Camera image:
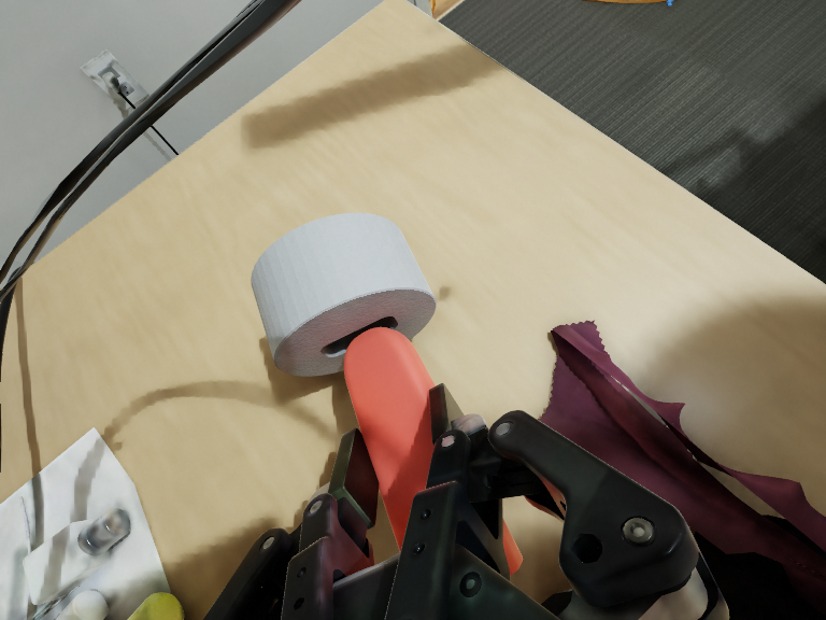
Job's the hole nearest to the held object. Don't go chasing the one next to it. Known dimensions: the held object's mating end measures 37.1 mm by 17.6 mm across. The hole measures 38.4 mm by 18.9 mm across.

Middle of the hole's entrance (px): (360, 337)
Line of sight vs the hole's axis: 68°
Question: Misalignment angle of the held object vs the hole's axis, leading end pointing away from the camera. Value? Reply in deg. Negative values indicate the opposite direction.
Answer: 0
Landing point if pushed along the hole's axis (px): (368, 334)
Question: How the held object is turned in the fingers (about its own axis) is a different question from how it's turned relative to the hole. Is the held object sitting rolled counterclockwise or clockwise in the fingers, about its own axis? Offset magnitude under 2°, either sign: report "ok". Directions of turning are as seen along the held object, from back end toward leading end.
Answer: Counterclockwise
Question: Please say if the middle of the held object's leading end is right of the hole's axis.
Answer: Yes
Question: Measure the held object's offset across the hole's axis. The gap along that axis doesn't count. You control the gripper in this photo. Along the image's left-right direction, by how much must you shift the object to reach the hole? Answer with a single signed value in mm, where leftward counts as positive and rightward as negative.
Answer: +4.0 mm
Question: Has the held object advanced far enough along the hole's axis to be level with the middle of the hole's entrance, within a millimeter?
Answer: Yes
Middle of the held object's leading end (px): (368, 335)
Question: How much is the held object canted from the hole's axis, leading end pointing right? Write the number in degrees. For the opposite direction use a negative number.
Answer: 0
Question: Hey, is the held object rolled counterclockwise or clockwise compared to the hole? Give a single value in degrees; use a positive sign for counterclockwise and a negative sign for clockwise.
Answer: 16
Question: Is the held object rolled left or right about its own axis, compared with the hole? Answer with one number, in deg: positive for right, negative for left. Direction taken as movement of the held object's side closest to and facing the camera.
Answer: -16
